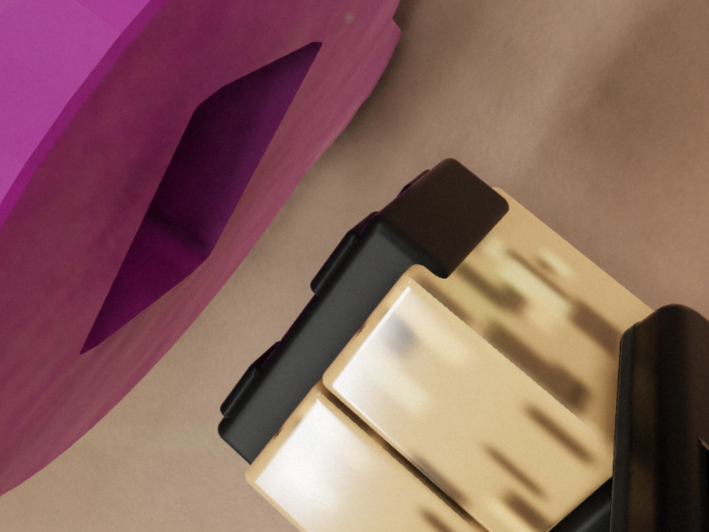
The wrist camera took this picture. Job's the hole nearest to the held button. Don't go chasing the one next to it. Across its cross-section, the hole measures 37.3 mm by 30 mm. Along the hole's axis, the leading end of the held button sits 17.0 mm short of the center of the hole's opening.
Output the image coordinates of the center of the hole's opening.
(203,195)
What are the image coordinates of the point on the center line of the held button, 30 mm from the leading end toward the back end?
(531,466)
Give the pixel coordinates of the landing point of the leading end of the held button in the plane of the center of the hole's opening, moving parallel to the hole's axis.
(207,201)
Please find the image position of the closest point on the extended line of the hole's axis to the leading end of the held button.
(322,282)
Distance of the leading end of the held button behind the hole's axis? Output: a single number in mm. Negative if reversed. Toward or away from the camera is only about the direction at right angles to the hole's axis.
3.0
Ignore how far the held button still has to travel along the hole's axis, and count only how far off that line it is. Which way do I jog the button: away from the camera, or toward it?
toward
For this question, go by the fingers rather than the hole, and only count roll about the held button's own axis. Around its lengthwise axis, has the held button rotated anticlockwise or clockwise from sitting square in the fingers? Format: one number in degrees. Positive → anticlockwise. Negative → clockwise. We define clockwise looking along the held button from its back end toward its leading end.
-1
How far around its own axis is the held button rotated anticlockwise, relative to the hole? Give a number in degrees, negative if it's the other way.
0
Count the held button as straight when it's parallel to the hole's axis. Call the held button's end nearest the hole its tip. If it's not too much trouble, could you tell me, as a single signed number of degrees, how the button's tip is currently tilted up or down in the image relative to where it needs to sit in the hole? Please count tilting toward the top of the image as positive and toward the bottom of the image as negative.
+4°
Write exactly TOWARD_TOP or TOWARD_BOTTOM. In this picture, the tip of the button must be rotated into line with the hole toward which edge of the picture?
TOWARD_BOTTOM
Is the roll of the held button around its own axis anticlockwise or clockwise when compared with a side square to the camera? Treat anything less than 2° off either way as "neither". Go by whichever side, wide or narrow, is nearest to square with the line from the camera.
Anticlockwise
